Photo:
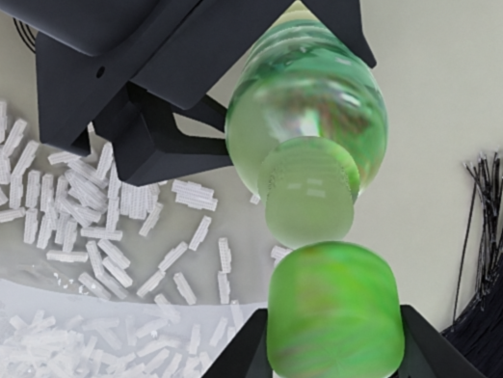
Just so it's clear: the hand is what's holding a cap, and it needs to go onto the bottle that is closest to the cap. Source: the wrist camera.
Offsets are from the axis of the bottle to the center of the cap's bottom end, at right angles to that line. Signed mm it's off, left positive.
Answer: -5 mm

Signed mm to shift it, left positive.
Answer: 5 mm

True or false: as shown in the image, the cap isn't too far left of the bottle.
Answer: True

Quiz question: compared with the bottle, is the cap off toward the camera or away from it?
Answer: Away from it

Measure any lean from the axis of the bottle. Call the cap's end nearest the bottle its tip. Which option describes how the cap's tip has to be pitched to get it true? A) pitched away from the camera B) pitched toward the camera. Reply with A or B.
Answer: A

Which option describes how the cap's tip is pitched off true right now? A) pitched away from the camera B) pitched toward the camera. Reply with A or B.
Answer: B

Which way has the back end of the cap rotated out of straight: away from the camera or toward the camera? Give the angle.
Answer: Away from the camera, 11°
